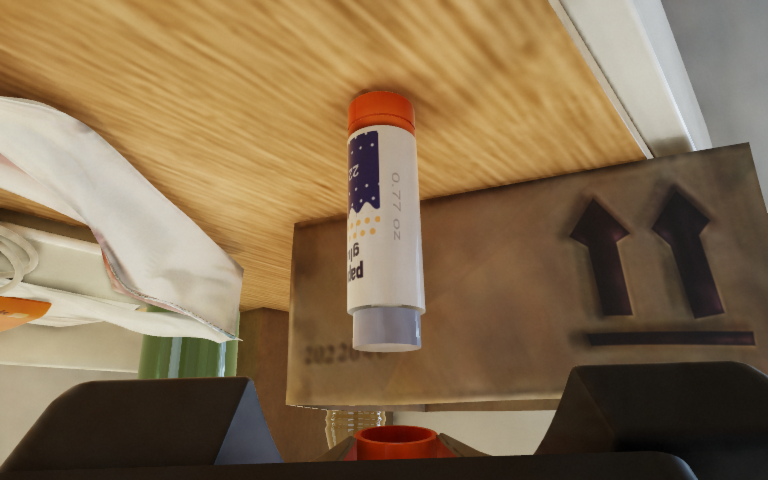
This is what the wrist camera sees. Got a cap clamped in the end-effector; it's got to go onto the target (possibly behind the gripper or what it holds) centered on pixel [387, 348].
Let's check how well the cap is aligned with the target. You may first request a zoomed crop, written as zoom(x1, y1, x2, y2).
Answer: zoom(310, 300, 490, 480)
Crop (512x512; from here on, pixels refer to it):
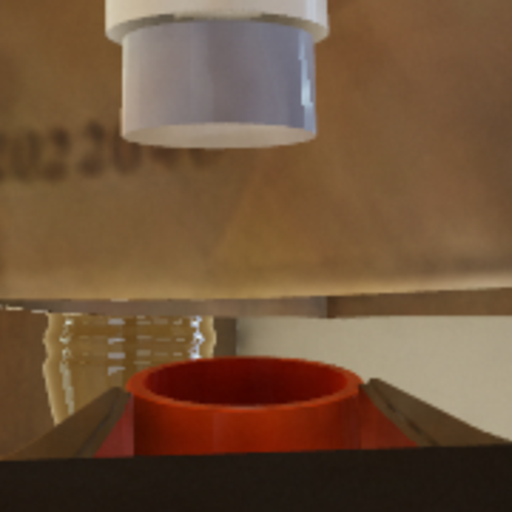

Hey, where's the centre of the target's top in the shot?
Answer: [219, 136]

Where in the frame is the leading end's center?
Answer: [245, 380]

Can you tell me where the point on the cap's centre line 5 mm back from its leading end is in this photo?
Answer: [245, 427]

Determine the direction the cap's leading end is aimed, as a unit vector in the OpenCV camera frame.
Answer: [-0.01, -0.99, 0.17]

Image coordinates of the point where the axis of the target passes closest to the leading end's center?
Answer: [220, 384]

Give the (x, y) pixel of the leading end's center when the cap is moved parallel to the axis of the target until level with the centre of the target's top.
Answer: [242, 147]

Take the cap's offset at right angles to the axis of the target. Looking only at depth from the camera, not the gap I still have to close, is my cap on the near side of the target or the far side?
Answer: It's on the far side.

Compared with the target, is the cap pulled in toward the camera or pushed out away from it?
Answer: Pushed out

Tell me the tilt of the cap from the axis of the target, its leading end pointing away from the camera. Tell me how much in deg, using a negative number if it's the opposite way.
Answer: -10

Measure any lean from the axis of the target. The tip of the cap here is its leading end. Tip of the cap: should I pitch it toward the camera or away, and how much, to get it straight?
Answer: Away, 10°

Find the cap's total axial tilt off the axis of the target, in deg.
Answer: 10
